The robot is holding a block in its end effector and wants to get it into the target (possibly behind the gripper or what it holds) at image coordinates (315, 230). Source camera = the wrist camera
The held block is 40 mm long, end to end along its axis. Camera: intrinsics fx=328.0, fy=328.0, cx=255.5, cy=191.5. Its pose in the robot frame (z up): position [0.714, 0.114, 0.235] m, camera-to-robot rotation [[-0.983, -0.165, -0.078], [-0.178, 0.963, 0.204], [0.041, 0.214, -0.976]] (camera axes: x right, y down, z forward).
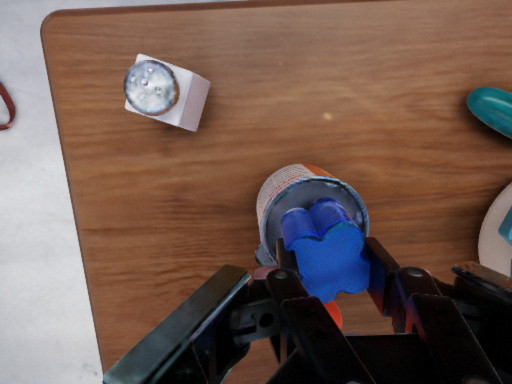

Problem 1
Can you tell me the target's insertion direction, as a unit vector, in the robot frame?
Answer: [0.00, 0.00, -1.00]

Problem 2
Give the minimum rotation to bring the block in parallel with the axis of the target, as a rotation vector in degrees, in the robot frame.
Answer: [4, -3, 0]

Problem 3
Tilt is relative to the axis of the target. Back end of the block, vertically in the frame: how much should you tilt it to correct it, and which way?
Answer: 3.3°, up

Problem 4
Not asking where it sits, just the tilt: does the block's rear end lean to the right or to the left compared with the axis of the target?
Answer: left

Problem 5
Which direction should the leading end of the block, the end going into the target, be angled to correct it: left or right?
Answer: left

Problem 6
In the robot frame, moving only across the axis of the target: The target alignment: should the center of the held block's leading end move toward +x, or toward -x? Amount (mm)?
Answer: -x, 0.1 mm
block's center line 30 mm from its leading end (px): [326, 255]
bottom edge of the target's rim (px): [313, 275]
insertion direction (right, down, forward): [-0.04, -0.21, 0.98]
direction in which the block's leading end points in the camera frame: [0.02, -0.27, 0.96]
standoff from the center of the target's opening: 4.1 mm
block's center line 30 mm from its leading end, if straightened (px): [330, 252]
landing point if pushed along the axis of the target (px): [315, 229]
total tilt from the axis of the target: 4.9°
